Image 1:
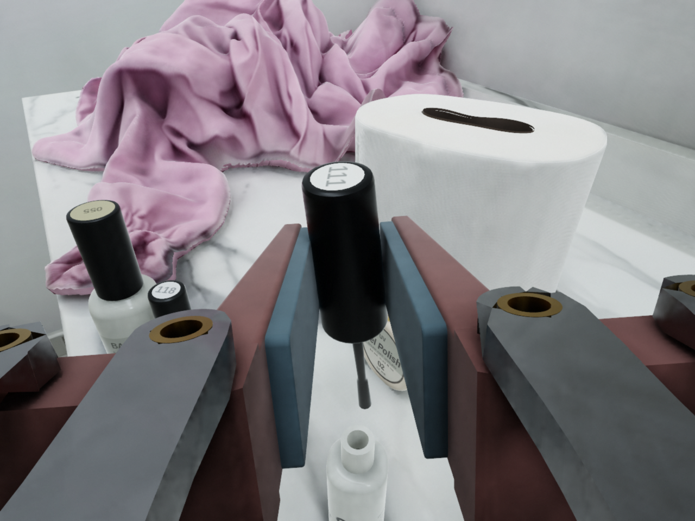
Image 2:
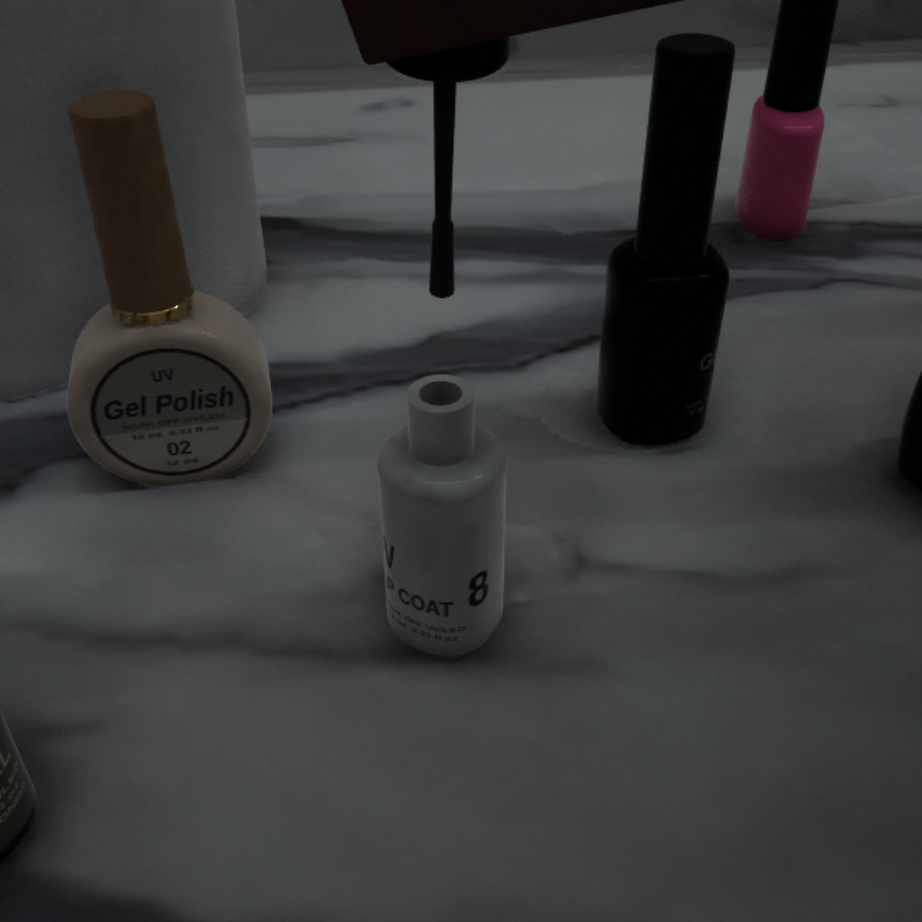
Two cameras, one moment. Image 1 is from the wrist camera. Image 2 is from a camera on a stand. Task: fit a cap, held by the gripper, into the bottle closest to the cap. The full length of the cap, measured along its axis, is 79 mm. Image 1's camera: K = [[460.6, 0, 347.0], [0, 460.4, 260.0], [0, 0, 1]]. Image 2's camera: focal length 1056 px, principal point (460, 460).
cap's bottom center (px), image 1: (365, 403)
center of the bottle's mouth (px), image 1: (357, 439)
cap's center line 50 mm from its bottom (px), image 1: (350, 283)
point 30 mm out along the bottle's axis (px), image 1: (358, 378)
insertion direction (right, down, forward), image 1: [0.00, 0.82, 0.57]
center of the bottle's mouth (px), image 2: (440, 393)
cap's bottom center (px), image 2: (441, 290)
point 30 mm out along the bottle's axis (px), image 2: (436, 225)
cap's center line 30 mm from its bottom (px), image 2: (444, 109)
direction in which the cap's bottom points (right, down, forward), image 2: [-0.02, 0.71, 0.71]
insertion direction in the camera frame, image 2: [0.01, 0.79, 0.62]
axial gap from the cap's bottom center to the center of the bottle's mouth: 18.0 mm
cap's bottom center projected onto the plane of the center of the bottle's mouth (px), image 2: (443, 386)
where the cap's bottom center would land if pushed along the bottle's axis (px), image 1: (363, 438)
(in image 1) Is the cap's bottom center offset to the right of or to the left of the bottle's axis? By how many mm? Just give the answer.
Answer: right, 2.0 mm
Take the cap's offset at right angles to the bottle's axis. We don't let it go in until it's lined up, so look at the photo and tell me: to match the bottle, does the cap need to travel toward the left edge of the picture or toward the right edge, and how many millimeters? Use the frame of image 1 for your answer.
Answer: Toward the left edge, 2.0 mm
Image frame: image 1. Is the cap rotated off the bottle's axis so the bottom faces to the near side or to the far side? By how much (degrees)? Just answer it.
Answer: far side, 4.7°
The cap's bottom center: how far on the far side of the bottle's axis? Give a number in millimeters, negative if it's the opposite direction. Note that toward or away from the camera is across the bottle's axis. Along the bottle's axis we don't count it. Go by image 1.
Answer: 0.4
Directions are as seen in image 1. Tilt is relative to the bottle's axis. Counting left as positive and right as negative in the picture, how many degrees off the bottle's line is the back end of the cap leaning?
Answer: 5.1°
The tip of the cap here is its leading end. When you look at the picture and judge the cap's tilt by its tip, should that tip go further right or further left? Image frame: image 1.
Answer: The tip should go further left.
